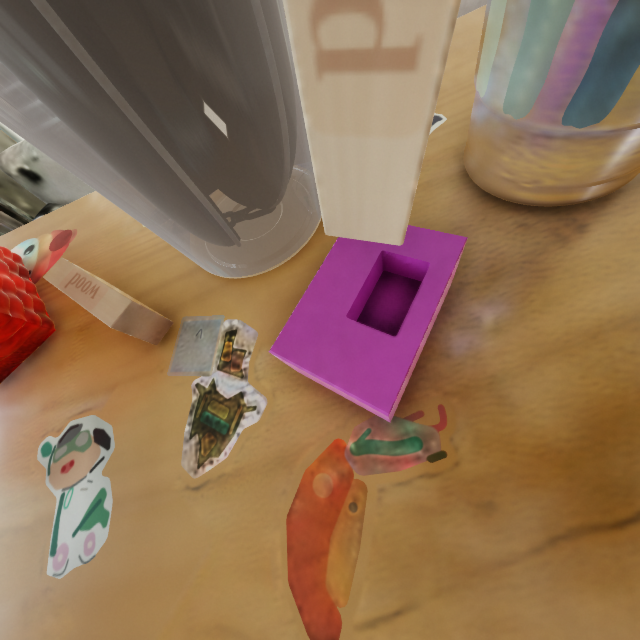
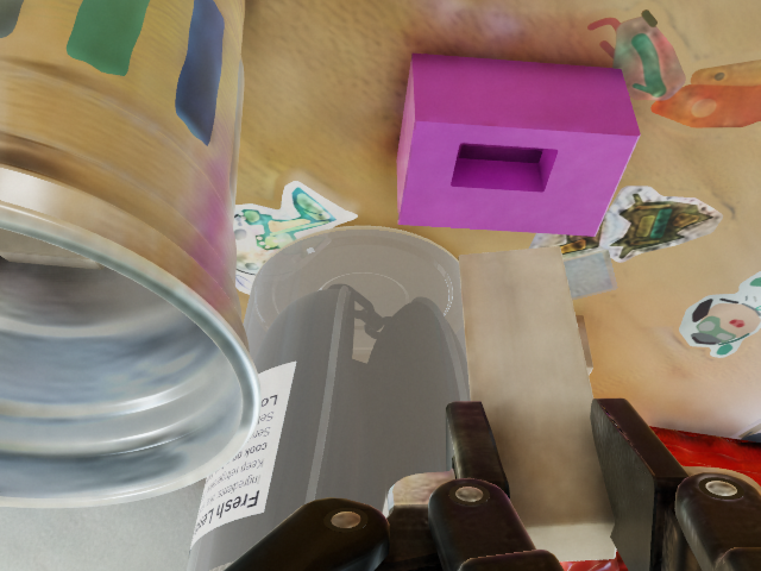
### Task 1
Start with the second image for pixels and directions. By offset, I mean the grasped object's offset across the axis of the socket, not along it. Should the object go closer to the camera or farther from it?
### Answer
Closer
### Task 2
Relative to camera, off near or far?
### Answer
Far
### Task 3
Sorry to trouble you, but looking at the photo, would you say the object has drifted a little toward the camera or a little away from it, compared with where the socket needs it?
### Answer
away
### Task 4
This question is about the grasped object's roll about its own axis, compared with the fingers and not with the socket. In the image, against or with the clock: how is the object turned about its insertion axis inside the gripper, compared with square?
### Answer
against the clock
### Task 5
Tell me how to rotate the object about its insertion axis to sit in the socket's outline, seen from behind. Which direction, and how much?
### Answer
Clockwise, 13 degrees
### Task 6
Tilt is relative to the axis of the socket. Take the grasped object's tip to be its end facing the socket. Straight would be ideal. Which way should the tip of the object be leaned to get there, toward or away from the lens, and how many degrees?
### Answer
Toward the lens, 7°
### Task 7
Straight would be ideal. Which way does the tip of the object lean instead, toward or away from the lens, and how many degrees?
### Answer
Away from the lens, 7°
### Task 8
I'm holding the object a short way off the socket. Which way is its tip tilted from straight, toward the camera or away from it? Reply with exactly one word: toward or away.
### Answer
away
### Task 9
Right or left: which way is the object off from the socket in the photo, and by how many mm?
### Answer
Left, 2.0 mm
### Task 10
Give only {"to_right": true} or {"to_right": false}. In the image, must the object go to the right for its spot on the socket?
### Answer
{"to_right": true}
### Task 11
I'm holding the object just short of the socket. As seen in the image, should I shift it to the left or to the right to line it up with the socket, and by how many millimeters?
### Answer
To the right, 2.0 mm
